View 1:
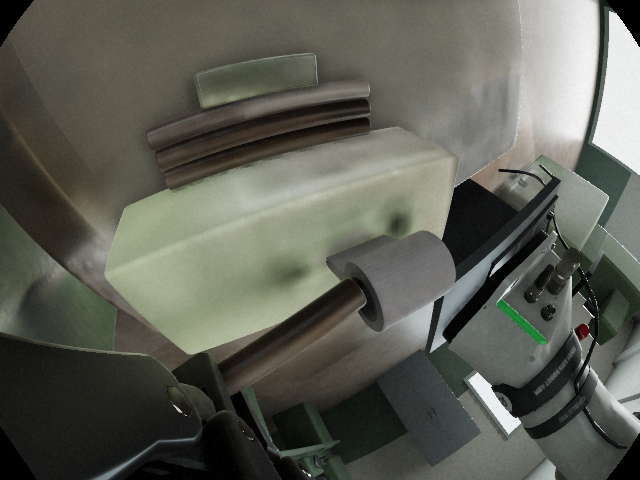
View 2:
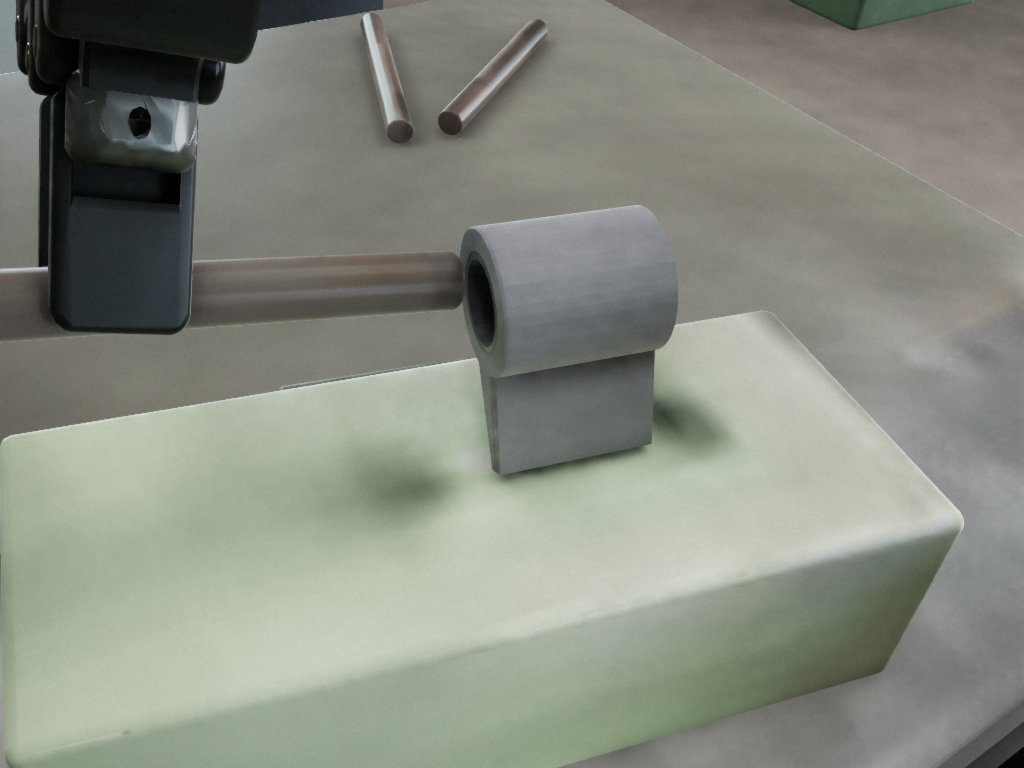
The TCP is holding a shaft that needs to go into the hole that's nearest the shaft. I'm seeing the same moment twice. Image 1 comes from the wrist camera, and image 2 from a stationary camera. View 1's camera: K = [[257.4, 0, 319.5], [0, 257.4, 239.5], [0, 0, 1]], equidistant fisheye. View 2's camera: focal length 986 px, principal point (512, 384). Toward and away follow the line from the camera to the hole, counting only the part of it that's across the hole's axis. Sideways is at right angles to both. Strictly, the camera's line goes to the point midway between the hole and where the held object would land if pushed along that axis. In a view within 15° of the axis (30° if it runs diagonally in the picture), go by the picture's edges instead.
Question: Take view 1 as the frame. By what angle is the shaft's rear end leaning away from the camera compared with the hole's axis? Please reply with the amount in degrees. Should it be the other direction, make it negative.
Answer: 0
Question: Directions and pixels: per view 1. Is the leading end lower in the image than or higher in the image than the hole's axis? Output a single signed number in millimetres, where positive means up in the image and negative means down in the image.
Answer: 3.4
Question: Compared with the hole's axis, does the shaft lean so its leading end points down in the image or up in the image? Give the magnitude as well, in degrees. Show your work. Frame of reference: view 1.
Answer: Leading end at (356, 290)
50 mm back along its center line: (239, 370)
If it were straight, that would be at (224, 344)
The difference has a component of 30.2 px down in the image
At about 2.94 px/mm, that's 30.2 / 2.94 = 10.3 mm
Its rear end leans asin(10.3 / 50) = 12° that way, so its leading end points up in the image
So: up, 12°
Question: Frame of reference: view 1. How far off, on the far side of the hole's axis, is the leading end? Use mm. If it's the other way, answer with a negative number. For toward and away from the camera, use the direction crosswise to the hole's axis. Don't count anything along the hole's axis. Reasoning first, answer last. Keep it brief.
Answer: View 1: leading end at (356, 290), hole at (362, 297)
View 2: leading end at (454, 280), hole at (480, 303)
Let g be the gap along the axis, d the offset away from view 1's camera, and s the offset downward in view 1
s ≈ -3.4 mm
In view 1 it looks 0.7 mm out along the axis: 0.95 g + 0.32 d + 0.01 s = 0.7
In view 2 it looks -5.4 mm across the axis (down is positive): 0.93 d - 0.36 s = -5.4
Solving: g = 3.2 mm, d = -7.1 mm
So: -7.1
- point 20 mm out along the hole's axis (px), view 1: (315, 318)
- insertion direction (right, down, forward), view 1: [0.91, -0.34, 0.26]
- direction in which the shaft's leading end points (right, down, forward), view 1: [0.80, -0.51, 0.30]
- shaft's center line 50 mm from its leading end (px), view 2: (203, 294)
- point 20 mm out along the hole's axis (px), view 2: (382, 318)
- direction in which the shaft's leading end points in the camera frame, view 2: [0.88, -0.10, 0.46]
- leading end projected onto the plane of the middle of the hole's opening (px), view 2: (469, 278)
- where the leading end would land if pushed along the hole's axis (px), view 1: (364, 286)
